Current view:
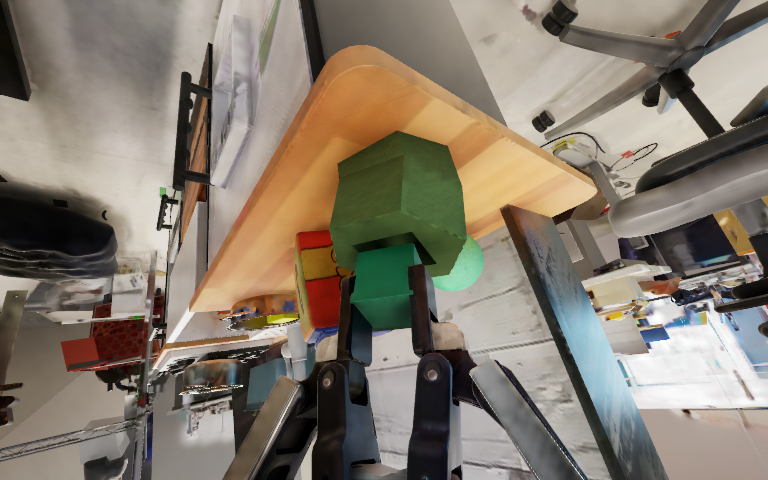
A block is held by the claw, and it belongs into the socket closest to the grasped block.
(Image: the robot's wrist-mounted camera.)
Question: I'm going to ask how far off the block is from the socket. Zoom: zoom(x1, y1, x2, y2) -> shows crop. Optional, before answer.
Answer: zoom(320, 210, 460, 350)
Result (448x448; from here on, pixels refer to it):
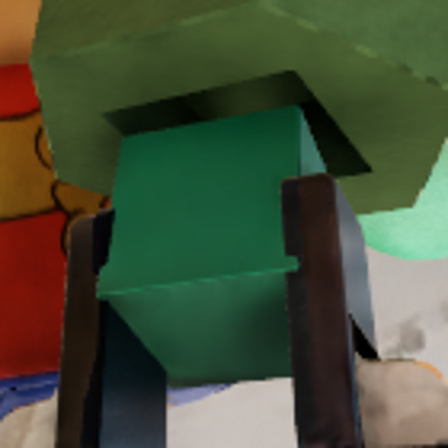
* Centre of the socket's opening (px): (241,144)
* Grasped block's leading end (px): (237,176)
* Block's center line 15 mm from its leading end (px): (232,253)
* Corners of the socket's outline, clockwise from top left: (99,114), (293,69), (374,172), (200,202)
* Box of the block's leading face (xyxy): [120, 102, 345, 238]
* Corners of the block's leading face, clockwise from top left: (120,135), (299,102), (345,213), (185,238)
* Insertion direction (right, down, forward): [0.07, -0.84, 0.53]
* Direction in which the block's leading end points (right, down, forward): [0.07, -0.73, 0.68]
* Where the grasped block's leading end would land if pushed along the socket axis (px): (239,142)
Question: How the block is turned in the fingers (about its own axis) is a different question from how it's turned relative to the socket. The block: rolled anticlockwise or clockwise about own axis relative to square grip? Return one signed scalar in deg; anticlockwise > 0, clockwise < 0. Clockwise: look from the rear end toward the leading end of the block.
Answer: -1
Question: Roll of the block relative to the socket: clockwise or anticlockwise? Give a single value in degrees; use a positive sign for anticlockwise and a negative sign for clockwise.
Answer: -8
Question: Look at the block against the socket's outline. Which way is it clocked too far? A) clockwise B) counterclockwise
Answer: A
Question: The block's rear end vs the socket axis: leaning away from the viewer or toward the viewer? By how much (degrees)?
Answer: 11 degrees toward
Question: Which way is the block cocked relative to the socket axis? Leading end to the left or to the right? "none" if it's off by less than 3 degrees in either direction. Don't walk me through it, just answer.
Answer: none
